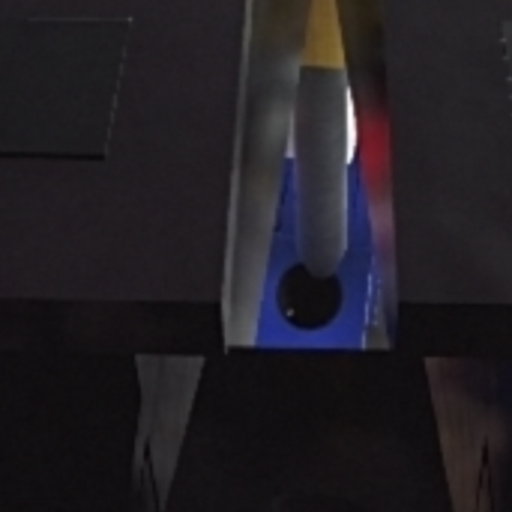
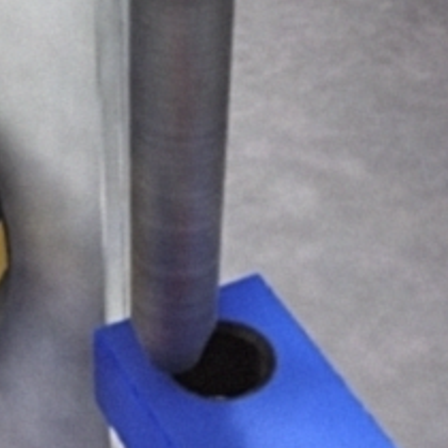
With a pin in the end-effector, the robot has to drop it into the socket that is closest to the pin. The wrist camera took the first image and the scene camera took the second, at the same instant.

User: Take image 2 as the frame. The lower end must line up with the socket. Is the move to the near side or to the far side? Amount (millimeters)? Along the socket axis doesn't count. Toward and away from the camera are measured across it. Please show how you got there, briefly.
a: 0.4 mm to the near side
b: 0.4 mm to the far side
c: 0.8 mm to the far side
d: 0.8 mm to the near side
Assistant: Image 2: lower end at [172, 357], socket at [220, 359]
Image 1: lower end at [321, 264], socket at [309, 295]
Let g be the gap along the axis, d the offset away from image 2's camera, and s the offset to the right in image 2
s ≈ -3.9 mm
In image 2 it looks 0.0 mm out along the axis: 0.67 g + 0.74 d + 0.02 s = 0.0
In image 1 it looks 3.6 mm out along the axis: 0.47 g - 0.56 d - 0.68 s = 3.6
Solving: g = 1.0 mm, d = -0.8 mm
So: c

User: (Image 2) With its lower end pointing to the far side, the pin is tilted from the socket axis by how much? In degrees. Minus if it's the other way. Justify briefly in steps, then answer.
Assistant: If it were straight, the pin would be seen about 42° from end-on
It's seen about 43° from end-on
Its rear end leans 43 - 42 = 1° to the far side, so its lower end points to the near side
So: -1

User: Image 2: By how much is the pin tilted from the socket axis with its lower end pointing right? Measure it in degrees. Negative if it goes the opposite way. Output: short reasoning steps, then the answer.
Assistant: Lower end at [172, 357]
30 mm back along its center line: [180, 61]
If it were straight, that would be at [183, 62]
The difference has a component of 3.1 px left
At about 14.73 px/mm, that's 3.1 / 14.73 = 0.2 mm
Its rear end leans asin(0.2 / 30) = 0° that way
So: 0

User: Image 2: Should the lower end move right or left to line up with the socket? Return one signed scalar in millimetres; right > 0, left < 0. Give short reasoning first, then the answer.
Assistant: Lower end at [172, 357], socket at [220, 359]
Gap along the axis ≈ 1.0 mm
Pushed straight in, it lands at [172, 365]
Its miss has a component of 47.5 px left
Scale that way ≈ 12.15 px/mm
Offset = 47.5 / 12.15 = 3.9 mm
So: 3.9

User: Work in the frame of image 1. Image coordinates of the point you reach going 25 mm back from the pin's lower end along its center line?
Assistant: [320, 153]

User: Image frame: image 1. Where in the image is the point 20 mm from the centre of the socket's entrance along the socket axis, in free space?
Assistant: [307, 209]

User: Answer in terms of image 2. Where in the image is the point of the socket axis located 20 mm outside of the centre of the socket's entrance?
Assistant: [232, 177]

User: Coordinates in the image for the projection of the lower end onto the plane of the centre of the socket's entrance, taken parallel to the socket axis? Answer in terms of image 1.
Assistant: [321, 268]

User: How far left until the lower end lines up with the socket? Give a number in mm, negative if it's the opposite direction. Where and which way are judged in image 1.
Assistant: 1.8

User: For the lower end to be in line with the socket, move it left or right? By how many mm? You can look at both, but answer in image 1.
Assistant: 1.8 mm left
